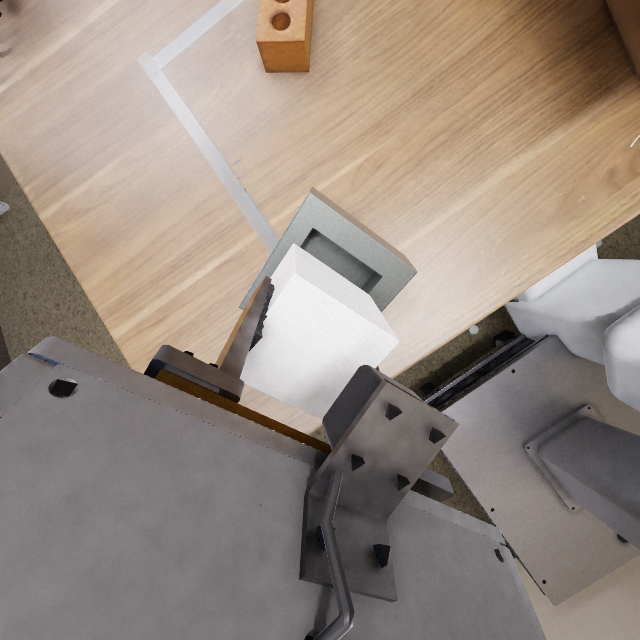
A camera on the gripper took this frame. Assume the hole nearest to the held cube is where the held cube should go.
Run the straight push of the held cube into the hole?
No. Tilt the held cube's back end 5.9° left and 3.2° to the far side, pivoting on its leading end. Shift the held cube 12 mm right and 4 mm to the near side. Then push it straight in.
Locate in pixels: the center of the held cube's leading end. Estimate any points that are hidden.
(306, 307)
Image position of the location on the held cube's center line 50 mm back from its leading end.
(310, 343)
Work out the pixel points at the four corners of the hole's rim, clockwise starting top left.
(312, 227), (382, 276), (333, 335), (268, 295)
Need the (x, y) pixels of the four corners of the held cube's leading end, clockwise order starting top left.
(293, 242), (370, 295), (317, 360), (242, 319)
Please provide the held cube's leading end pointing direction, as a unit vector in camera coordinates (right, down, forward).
[-0.09, -0.44, 0.89]
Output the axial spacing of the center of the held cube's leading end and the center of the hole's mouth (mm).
32 mm
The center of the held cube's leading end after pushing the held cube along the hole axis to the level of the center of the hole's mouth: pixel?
(308, 289)
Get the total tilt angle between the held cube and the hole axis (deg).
6.7°
